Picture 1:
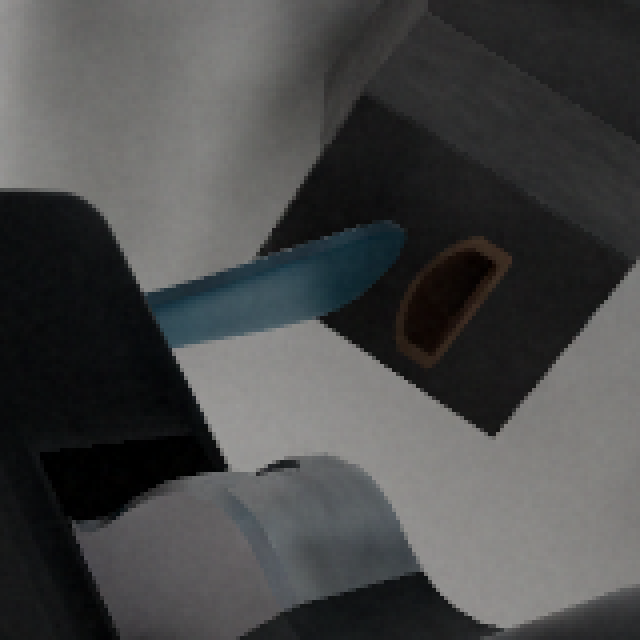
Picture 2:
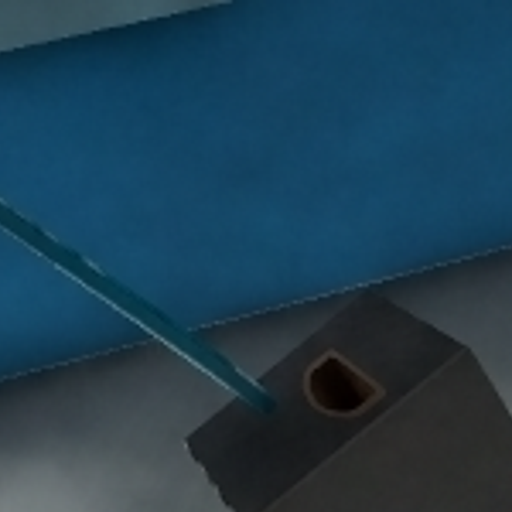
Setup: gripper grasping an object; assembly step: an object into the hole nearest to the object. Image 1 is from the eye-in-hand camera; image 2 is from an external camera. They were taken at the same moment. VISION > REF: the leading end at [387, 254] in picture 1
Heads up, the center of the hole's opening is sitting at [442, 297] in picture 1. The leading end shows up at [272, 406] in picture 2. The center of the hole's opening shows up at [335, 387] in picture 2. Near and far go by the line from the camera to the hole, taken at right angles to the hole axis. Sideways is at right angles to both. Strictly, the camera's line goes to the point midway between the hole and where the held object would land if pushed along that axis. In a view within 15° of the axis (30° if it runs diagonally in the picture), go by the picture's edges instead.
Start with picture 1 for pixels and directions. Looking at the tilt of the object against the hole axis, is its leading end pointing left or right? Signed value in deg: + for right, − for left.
17
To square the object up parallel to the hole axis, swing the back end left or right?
right
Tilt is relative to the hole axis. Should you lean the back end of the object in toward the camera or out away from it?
away
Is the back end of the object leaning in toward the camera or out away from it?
toward
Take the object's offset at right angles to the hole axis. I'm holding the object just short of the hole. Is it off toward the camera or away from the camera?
It's off toward the camera.
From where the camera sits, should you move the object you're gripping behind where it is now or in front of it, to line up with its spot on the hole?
Behind
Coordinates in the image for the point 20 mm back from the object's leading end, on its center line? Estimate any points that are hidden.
[308, 272]
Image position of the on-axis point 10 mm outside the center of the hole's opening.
[421, 335]
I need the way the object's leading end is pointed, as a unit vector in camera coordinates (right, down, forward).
[0.61, -0.08, 0.79]
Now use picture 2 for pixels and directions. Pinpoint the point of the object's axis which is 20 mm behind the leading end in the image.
[151, 328]
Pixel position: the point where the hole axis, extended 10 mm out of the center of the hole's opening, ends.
[297, 333]
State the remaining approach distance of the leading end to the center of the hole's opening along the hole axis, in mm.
3 mm
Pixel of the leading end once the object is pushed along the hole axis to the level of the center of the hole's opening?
[282, 420]
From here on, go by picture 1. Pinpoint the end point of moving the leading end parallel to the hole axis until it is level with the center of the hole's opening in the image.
[393, 245]
